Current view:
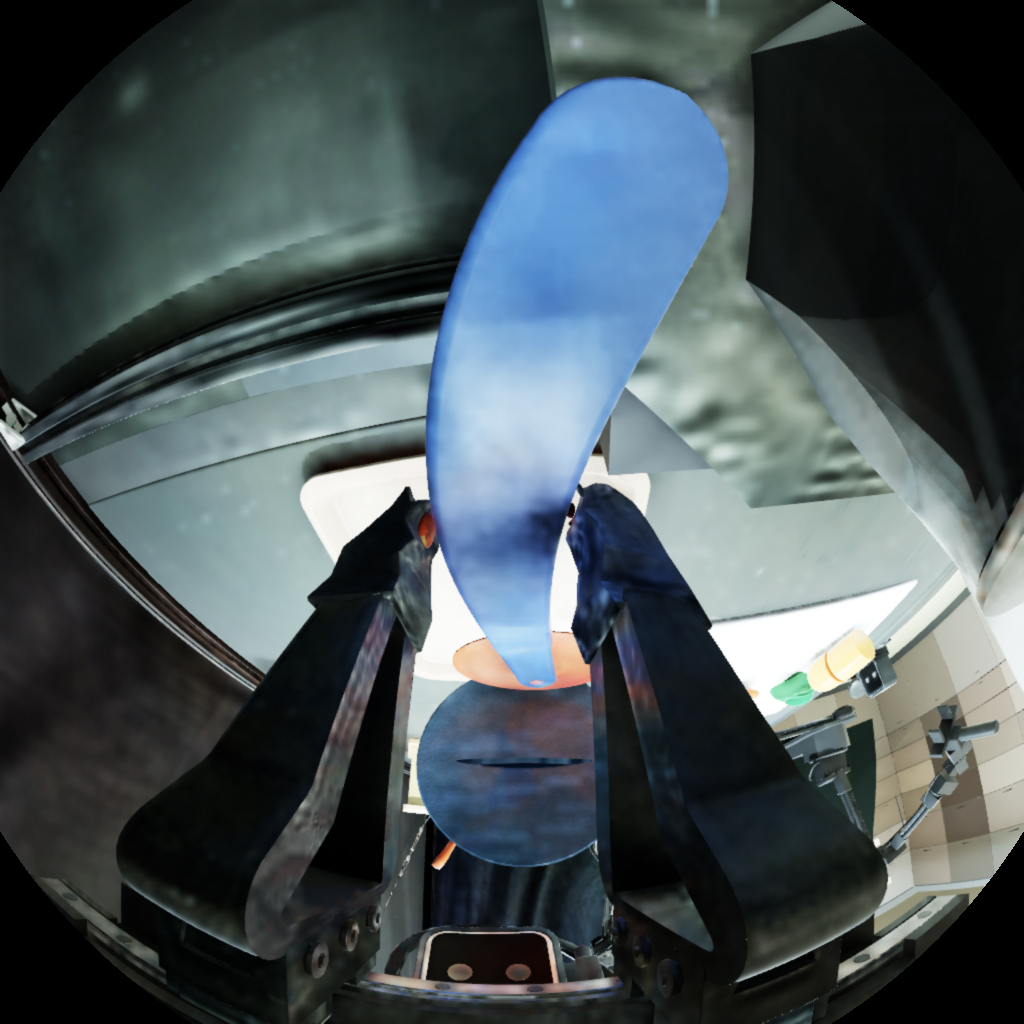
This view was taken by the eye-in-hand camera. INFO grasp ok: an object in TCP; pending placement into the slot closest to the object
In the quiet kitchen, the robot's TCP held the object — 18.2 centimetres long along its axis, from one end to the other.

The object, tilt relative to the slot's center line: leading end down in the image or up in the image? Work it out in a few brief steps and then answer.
Leading end at [535, 689]
50 mm back along its center line: [538, 642]
If it were straight, that would be at [538, 637]
The difference has a component of 4.5 px down in the image
At about 2.83 px/mm, that's 4.5 / 2.83 = 1.6 mm
Its back end leans asin(1.6 / 50) = 2° that way, so its leading end points up in the image
=> up
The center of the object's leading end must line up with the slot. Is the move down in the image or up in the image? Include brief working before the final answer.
Leading end at [535, 689], slot at [524, 762]
Gap along the axis ≈ 2.1 mm
Pushed straight in, it lands at [535, 690]
Its miss has a component of 71.8 px up in the image
Scale that way ≈ 2.29 px/mm
Offset = 71.8 / 2.29 = 31.4 mm
=> down
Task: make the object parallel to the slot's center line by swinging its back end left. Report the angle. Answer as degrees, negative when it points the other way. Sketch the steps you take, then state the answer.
Leading end at [535, 689]
50 mm back along its center line: [538, 642]
If it were straight, that would be at [538, 637]
The difference has a component of 0.7 px right
At about 3.19 px/mm, that's 0.7 / 3.19 = 0.2 mm
Its back end leans asin(0.2 / 50) = 0° that way
=> 0
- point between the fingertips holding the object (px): [502, 505]
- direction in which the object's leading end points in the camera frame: [0.03, 0.67, 0.75]
